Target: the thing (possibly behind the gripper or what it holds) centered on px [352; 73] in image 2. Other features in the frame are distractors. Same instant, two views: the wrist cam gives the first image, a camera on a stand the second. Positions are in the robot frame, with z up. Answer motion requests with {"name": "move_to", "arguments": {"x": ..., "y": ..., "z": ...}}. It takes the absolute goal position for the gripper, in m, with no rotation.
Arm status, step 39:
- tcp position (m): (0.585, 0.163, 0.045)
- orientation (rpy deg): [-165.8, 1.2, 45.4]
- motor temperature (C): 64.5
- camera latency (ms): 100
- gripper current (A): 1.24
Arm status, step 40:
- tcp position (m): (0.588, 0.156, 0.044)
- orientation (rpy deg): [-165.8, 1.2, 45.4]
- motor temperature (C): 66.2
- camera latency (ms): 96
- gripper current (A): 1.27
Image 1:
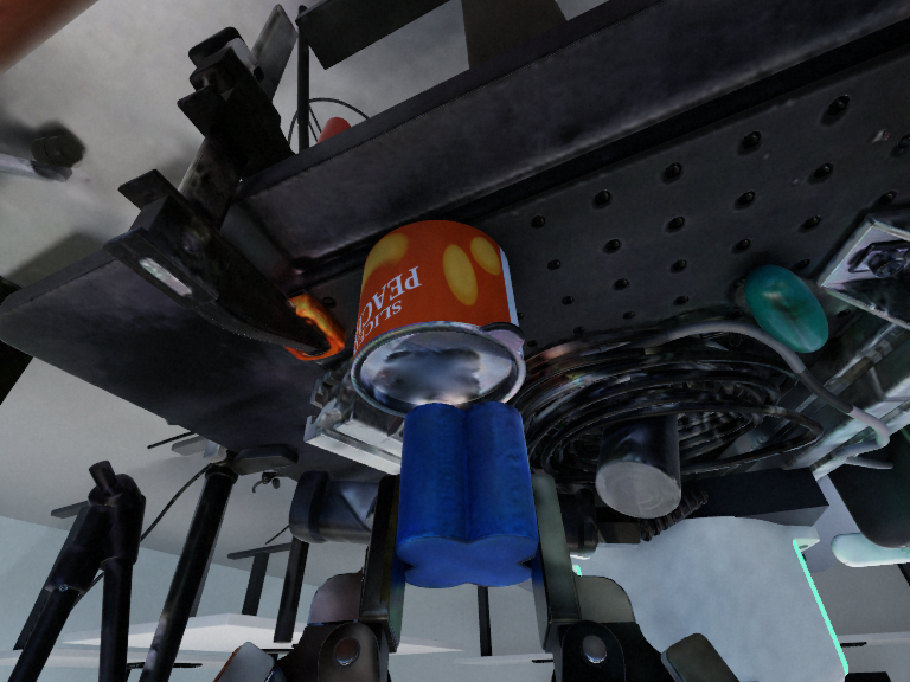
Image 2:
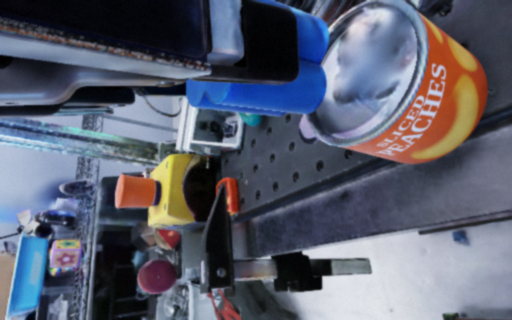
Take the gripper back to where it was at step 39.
{"name": "move_to", "arguments": {"x": 0.585, "y": 0.163, "z": 0.045}}
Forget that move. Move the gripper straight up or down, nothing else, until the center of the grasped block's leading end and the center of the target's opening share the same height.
{"name": "move_to", "arguments": {"x": 0.588, "y": 0.156, "z": 0.018}}
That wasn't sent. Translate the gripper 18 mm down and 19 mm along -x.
{"name": "move_to", "arguments": {"x": 0.569, "y": 0.156, "z": 0.026}}
